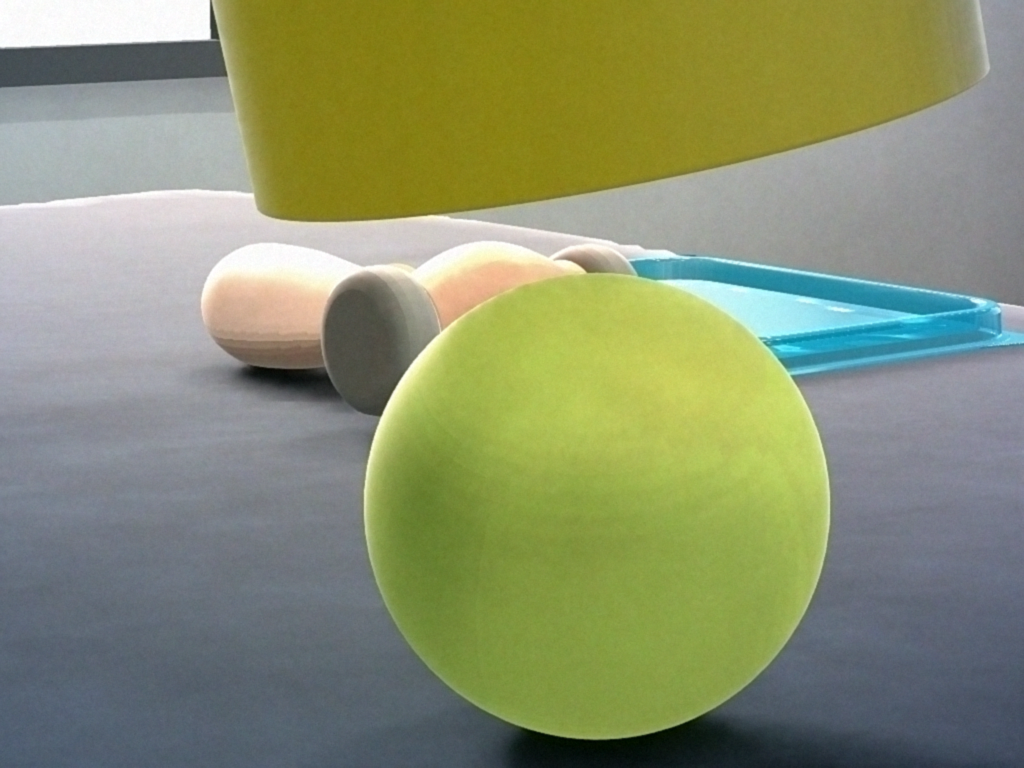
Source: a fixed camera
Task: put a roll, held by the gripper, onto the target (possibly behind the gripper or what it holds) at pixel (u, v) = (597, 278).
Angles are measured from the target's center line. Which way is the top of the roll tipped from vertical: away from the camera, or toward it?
toward
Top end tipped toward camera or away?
toward
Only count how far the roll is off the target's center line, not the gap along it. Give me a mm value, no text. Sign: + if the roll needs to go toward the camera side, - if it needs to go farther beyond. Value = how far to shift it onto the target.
6
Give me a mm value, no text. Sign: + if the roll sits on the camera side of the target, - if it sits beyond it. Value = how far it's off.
-6
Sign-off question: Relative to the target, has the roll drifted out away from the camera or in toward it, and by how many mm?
Out away from the camera, 6 mm
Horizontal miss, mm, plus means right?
3 mm
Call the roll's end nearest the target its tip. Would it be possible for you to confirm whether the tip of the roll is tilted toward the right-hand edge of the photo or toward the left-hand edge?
It is tilted toward the right-hand edge.
